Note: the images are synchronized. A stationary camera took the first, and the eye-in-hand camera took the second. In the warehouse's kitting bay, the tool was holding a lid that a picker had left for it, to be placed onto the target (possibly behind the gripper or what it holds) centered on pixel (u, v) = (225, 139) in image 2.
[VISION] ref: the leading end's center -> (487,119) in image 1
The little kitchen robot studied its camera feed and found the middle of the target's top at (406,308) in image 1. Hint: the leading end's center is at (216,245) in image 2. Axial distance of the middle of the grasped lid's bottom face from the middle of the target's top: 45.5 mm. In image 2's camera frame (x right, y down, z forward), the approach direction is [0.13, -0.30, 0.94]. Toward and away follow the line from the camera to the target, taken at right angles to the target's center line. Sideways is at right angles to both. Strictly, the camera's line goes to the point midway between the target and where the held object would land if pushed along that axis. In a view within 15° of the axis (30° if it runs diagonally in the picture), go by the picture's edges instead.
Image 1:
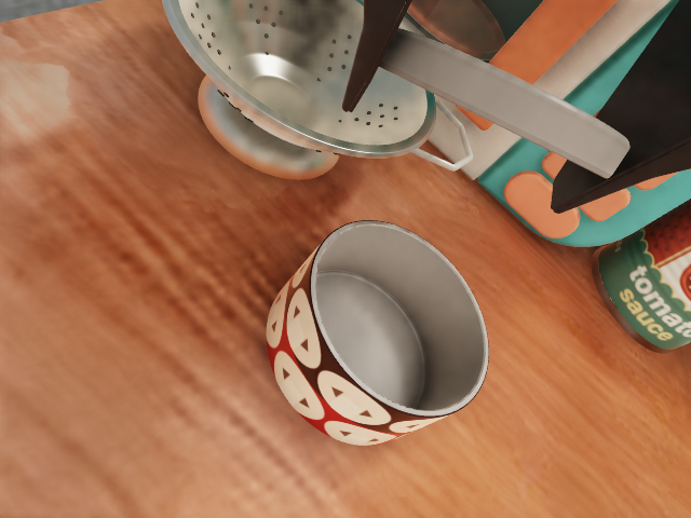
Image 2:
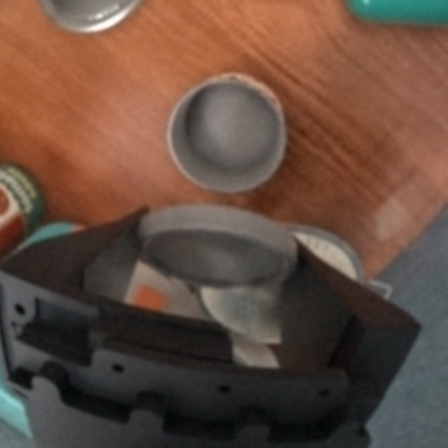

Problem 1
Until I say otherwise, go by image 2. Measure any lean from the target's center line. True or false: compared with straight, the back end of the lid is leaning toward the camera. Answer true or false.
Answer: false
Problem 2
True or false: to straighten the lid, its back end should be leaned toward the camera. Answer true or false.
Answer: true
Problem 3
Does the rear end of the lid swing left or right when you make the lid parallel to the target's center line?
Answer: Left
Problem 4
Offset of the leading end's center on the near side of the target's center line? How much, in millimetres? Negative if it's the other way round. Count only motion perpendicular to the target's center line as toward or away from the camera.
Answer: -32
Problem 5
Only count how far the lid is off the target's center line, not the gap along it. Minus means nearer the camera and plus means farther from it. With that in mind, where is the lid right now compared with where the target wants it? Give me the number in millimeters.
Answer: +32 mm
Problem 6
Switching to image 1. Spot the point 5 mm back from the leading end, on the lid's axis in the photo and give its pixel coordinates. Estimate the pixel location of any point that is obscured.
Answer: (497,101)
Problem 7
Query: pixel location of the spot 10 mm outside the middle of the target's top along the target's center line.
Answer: (427,293)
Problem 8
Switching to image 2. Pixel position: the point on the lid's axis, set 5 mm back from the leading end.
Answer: (215,256)
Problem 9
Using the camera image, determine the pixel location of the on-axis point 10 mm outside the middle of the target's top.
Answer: (223,145)
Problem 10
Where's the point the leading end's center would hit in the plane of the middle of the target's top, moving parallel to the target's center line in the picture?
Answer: (229,197)
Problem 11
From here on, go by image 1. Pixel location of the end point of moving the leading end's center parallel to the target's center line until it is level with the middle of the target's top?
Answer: (391,217)
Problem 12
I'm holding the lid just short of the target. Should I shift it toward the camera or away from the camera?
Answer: I should shift it toward the camera.
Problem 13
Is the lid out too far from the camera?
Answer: Yes
